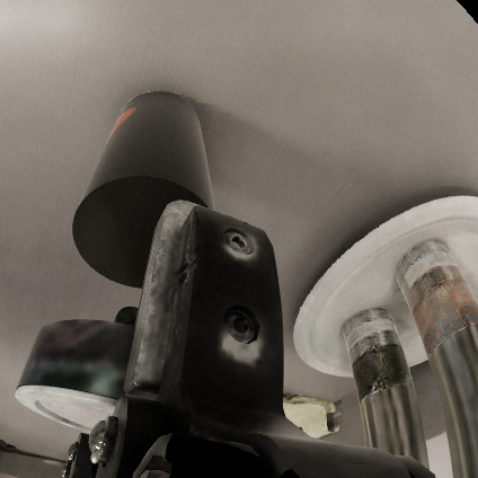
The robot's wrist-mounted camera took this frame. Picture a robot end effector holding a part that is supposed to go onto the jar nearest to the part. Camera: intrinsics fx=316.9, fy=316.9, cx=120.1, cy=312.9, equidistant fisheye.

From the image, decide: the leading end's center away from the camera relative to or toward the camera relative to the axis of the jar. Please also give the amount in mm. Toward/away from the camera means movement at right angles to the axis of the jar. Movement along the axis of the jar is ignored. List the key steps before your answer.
Leading end at (127, 369), jar at (144, 240)
Gap along the axis ≈ 36.8 mm
Pushed straight on, it lands at (144, 250)
Its miss has a component of 9.4 px away from the camera
Scale that way ≈ 2.68 px/mm
Offset = 9.4 / 2.68 = 3.5 mm
=> Away, 3.5 mm
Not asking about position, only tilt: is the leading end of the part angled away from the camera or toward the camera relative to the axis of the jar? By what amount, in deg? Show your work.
If it were straight, the part would be seen about 64° from end-on
It's seen about 71° from end-on
Its tail end leans 71 - 64 = 7° away from the camera, so its leading end points toward the camera
=> Toward, 7°
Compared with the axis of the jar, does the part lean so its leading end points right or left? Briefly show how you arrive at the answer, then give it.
Leading end at (127, 369)
10 mm back along its center line: (116, 414)
If it were straight, that would be at (121, 414)
The difference has a component of 4.7 px left
At about 5.04 px/mm, that's 4.7 / 5.04 = 0.9 mm
Its tail end leans asin(0.9 / 10) = 5° that way, so its leading end points right
=> Right
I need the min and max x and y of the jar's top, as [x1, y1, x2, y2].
[72, 176, 218, 289]
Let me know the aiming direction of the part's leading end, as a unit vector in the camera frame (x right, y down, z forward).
[0.23, -0.84, 0.48]
